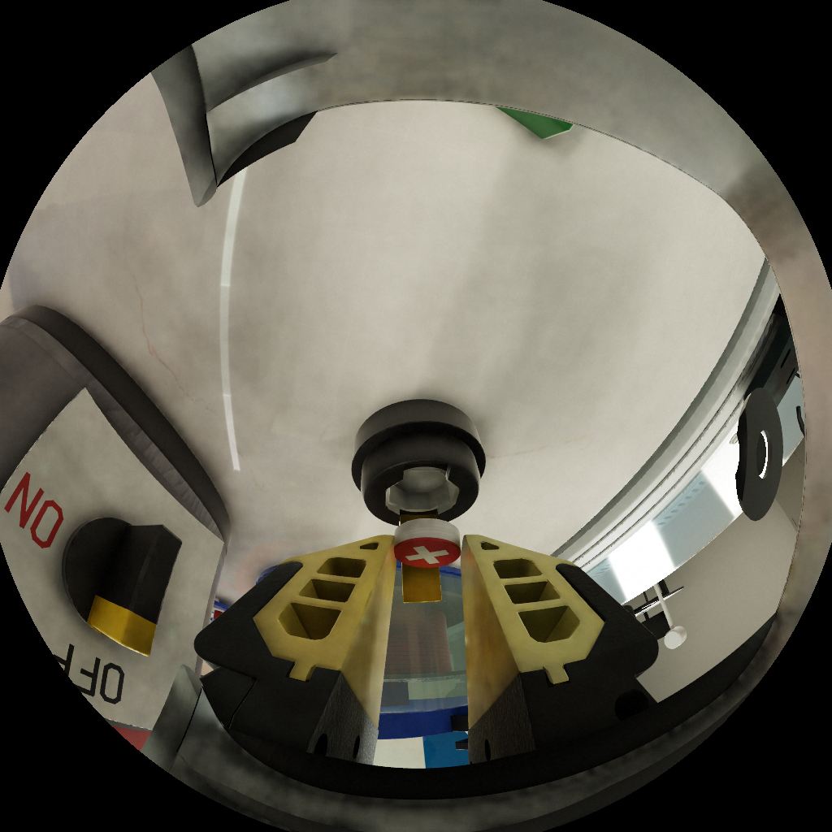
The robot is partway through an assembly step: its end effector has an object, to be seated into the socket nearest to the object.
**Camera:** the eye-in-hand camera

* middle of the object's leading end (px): [427, 534]
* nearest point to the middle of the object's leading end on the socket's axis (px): [426, 527]
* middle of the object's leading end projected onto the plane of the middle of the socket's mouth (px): [423, 503]
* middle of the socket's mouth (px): [422, 496]
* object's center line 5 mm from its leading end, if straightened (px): [428, 547]
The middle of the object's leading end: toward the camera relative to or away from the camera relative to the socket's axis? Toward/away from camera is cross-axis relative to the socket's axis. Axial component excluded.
away
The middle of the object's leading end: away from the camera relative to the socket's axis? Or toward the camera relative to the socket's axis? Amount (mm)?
4.9 mm away
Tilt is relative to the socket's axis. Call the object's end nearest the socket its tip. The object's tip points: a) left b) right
b
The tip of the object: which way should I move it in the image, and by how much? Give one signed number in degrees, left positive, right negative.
6°
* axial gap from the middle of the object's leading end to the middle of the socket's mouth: 12.9 mm
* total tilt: 6°
